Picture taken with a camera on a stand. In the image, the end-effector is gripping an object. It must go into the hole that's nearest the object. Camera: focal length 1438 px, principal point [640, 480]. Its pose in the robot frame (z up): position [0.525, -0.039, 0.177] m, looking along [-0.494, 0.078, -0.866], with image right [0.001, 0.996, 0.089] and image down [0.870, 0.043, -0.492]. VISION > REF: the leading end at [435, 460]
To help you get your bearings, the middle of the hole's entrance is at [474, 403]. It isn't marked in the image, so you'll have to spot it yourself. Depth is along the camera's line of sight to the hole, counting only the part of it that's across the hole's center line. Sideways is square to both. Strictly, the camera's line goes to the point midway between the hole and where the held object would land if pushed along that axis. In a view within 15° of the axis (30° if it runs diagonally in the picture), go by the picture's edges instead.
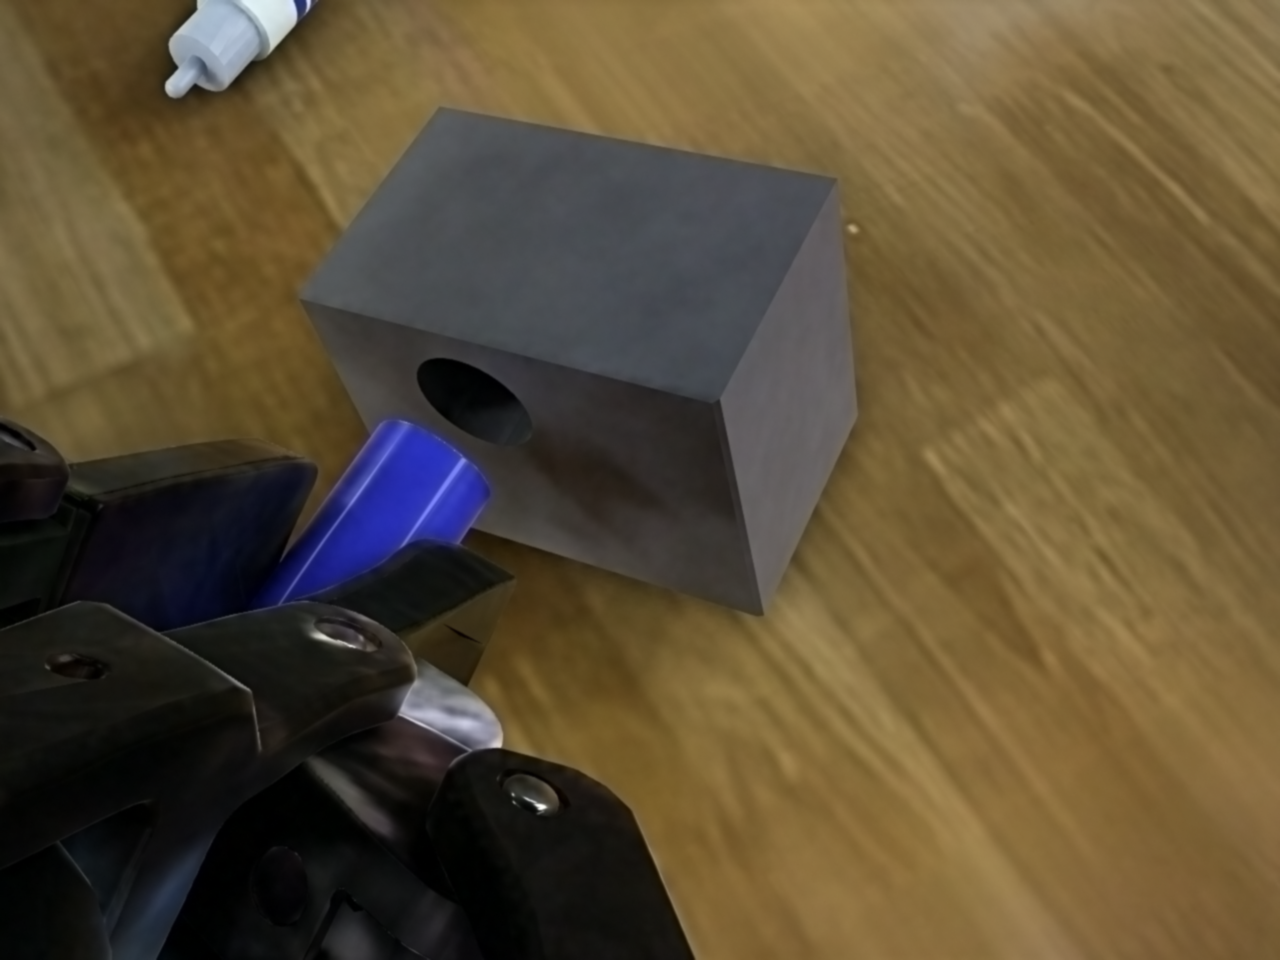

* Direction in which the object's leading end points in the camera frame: [0.49, -0.78, 0.38]

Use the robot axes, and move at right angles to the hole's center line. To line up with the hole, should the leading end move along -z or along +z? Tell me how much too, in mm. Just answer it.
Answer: -z, 3.4 mm
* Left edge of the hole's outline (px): [418, 367]

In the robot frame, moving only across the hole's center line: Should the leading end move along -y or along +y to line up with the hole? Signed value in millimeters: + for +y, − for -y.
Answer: -0.8

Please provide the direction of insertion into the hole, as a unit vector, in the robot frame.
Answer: [-0.90, 0.43, 0.00]

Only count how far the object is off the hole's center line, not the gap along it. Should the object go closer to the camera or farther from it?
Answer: Farther

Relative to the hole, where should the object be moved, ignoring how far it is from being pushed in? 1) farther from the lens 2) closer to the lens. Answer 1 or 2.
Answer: 1
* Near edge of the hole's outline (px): [491, 376]
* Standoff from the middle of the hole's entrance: 10.5 mm

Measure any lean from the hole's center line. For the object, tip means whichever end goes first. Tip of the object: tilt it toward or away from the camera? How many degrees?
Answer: Away, 7°

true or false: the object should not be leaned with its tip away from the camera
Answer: false

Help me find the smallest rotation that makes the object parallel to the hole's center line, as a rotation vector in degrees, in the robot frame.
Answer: [-2, -5, 4]
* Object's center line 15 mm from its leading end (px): [359, 570]

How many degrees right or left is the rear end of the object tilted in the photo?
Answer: 2° left.
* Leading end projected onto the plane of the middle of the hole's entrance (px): [480, 390]
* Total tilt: 7°
